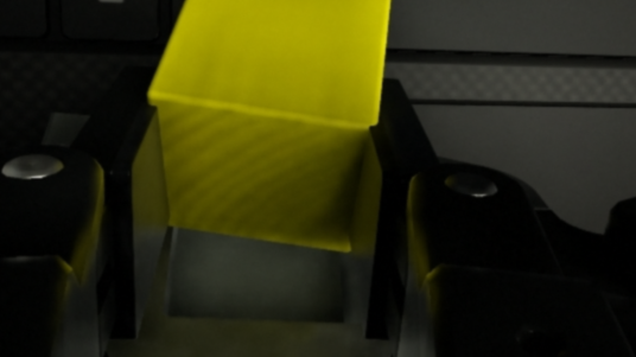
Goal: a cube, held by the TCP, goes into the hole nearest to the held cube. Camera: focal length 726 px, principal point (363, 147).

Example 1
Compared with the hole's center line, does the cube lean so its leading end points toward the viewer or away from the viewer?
Away
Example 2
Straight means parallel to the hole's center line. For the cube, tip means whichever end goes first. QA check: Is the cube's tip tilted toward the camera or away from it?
The tip is tilted 5.2° away from the camera.
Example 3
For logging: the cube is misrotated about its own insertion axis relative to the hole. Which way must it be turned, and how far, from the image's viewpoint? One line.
counterclockwise 9.3 degrees
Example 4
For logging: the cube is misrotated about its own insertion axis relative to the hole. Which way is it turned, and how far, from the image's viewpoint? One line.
clockwise 9.3 degrees
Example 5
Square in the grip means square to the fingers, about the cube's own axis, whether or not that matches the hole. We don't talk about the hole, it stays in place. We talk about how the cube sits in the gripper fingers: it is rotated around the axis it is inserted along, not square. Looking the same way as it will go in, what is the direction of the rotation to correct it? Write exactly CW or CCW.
CCW
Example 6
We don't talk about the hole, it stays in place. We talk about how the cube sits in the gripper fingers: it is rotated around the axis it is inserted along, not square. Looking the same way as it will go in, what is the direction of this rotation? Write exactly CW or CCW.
CW
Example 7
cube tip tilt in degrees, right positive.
3.9
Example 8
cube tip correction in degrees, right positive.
-3.9
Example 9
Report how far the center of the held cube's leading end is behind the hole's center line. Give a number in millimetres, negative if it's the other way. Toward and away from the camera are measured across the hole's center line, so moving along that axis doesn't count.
11.7
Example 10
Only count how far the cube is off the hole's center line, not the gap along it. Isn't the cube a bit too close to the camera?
No
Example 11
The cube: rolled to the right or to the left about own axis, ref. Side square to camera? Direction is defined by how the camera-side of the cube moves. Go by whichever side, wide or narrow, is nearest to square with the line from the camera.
Left
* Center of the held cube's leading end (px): (274, 165)
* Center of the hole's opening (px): (270, 233)
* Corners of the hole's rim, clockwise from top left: (182, 155), (354, 169), (371, 324), (162, 316)
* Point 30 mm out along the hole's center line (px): (296, 90)
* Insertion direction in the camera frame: [-0.20, 0.71, 0.68]
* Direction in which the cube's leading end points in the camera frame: [-0.13, 0.65, 0.75]
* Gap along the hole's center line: 3.5 mm
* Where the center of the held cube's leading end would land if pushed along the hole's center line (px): (272, 179)
